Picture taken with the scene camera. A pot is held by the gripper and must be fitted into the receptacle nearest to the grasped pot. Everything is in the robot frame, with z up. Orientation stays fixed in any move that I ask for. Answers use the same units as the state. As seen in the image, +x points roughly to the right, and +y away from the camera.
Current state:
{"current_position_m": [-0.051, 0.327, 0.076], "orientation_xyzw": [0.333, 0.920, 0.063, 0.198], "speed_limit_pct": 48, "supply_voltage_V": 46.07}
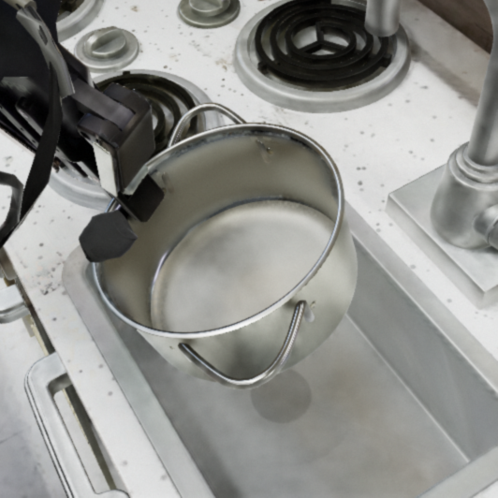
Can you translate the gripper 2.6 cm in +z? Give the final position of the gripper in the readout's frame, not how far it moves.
[-0.051, 0.327, 0.102]
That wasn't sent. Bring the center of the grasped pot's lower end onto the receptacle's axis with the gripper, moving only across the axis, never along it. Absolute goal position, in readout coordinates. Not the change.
[-0.036, 0.326, 0.076]
